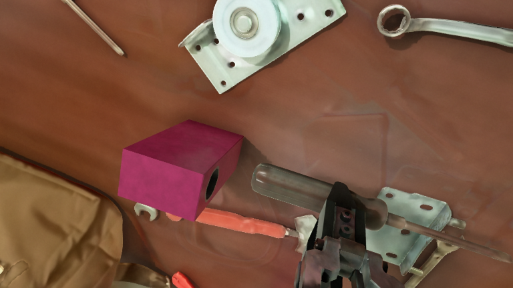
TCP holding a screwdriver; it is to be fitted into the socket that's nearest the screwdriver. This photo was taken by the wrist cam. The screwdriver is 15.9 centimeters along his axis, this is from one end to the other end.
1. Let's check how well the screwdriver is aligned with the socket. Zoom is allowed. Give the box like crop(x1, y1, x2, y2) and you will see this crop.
crop(190, 80, 350, 240)
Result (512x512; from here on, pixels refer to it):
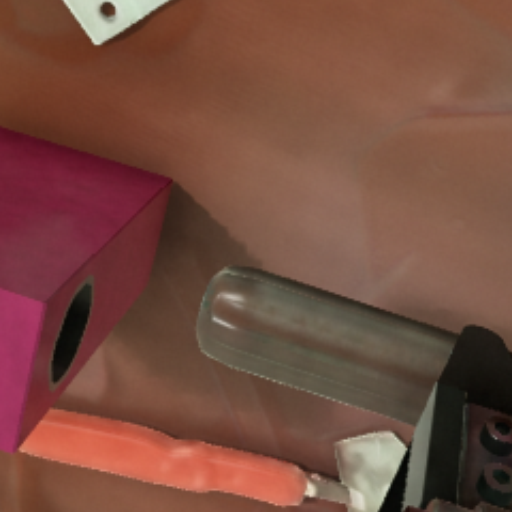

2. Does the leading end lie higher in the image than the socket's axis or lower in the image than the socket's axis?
Higher

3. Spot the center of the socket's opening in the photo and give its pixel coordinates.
(72, 332)

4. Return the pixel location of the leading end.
(204, 303)

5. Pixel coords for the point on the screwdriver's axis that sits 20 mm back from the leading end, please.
(298, 334)

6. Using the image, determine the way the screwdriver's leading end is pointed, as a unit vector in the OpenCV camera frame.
[-0.95, -0.29, 0.14]

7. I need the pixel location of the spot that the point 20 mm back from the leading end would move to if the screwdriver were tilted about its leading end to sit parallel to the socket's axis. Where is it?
(298, 333)

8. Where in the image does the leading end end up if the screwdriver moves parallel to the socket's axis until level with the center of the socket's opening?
(88, 267)

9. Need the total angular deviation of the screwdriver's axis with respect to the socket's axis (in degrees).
1
